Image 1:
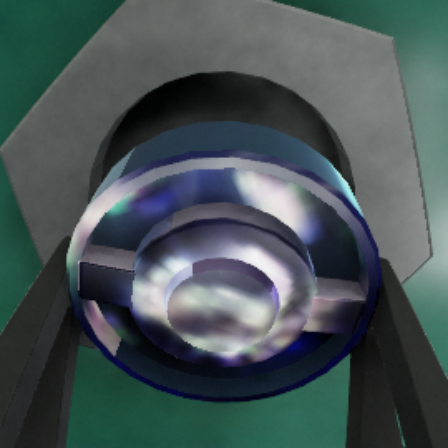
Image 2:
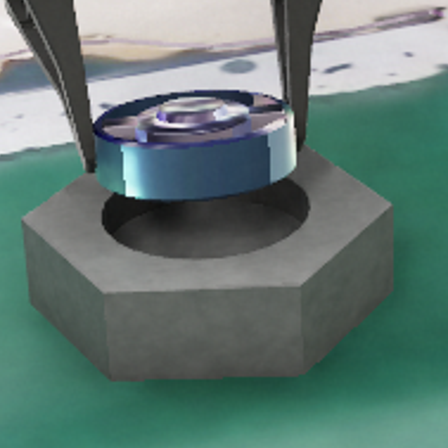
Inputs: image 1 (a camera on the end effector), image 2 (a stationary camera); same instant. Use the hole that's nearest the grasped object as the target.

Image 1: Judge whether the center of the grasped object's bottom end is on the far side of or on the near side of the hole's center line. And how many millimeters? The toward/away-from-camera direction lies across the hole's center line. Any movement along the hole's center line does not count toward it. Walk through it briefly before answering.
Image 1: leading end at (224, 252), hole at (221, 209)
Image 2: leading end at (196, 172), hole at (205, 209)
Let g be the gap along the axis, d the offset away from image 1's camera, and s the offset to the right in image 1
s ≈ 1.0 mm
In image 1 it looks 10.1 mm out along the axis: 0.32 g + 0.95 d - 0.01 s = 10.1
In image 2 it looks 12.3 mm out along the axis: 0.89 g + 0.45 d - 0.08 s = 12.3
Solving: g = 10.3 mm, d = 7.2 mm
Final answer: 7.2 mm to the far side

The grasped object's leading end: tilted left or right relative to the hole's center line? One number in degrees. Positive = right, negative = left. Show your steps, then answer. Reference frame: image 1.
Leading end at (224, 252)
20 mm back along its center line: (222, 306)
If it were straight, that would be at (224, 293)
The difference has a component of 1.5 px left
At about 5.07 px/mm, that's 1.5 / 5.07 = 0.3 mm
Its back end leans asin(0.3 / 20) = 1° that way, so its leading end points right
Final answer: 1

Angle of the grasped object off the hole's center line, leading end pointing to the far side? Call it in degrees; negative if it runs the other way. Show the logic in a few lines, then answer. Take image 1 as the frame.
If it were straight, the grasped object would be seen about 24° from end-on
It's seen about 33° from end-on
Its back end leans 33 - 24 = 9° to the far side, so its leading end points to the near side
Final answer: -9
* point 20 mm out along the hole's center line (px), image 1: (220, 239)
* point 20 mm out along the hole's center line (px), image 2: (201, 154)
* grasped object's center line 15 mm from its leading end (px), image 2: (192, 128)
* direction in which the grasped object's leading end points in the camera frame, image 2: [0.10, 0.94, 0.32]
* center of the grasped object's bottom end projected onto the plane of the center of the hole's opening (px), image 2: (197, 200)
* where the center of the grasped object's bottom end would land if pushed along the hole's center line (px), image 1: (224, 235)

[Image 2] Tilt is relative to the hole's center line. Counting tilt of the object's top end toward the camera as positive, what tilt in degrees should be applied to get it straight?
9°
